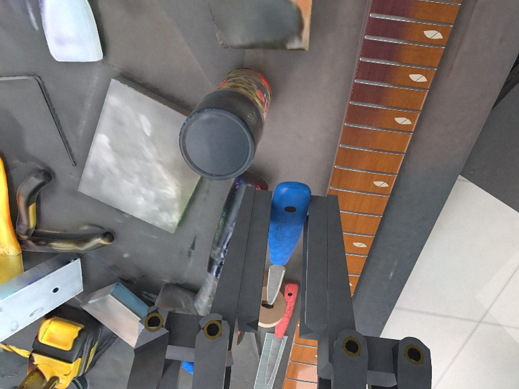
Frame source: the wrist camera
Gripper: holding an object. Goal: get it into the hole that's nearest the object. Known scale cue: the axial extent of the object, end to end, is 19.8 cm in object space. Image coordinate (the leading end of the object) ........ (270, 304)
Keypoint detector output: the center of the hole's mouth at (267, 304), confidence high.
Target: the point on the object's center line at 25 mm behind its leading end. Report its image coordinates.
(271, 296)
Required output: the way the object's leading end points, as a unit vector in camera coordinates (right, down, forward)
[-0.02, 0.52, 0.85]
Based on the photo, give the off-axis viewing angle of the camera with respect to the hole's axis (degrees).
10°
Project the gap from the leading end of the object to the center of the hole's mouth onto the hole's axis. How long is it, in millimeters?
Can't tell exactly from nearly end-on: roughly 0 to 30 mm. A side view would settle it.
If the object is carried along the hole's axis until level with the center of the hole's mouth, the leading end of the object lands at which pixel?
(269, 305)
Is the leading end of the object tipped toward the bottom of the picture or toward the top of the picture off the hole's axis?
Down
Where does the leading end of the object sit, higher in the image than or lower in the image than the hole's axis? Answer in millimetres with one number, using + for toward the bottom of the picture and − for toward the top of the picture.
0.3
